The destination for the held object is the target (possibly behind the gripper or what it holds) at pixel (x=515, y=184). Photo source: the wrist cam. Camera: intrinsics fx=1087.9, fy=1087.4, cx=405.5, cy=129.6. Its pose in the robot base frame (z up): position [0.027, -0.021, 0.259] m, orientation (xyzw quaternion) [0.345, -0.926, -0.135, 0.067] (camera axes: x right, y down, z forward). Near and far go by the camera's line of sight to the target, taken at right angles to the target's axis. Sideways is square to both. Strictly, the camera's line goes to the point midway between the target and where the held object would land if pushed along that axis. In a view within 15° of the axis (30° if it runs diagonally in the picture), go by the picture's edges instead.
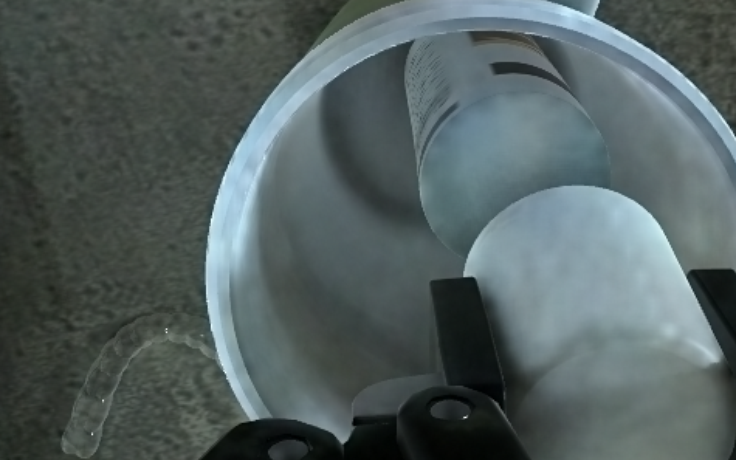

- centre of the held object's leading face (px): x=567, y=278
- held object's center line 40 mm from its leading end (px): x=617, y=436
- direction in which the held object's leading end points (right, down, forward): [-0.03, -0.39, 0.92]
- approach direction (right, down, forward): [-0.03, -0.30, 0.95]
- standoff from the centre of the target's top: 1.94 cm
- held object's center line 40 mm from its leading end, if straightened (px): x=620, y=409
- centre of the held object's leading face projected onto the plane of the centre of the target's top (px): x=548, y=232
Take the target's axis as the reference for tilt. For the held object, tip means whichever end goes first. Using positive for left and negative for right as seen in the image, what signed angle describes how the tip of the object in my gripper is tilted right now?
-2°
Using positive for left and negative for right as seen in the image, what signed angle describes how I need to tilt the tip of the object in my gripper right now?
2°
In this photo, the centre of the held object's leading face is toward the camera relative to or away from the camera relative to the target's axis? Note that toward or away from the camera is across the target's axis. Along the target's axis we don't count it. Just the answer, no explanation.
away
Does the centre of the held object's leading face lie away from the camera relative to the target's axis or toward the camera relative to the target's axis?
away
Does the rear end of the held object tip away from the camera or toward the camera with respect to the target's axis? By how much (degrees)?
away, 6 degrees
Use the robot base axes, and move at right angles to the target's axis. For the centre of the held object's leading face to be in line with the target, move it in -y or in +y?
-y
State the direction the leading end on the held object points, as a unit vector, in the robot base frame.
[0.07, -0.08, -0.99]
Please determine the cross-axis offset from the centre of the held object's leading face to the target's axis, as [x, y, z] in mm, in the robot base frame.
[10.9, -2.9, 0.0]
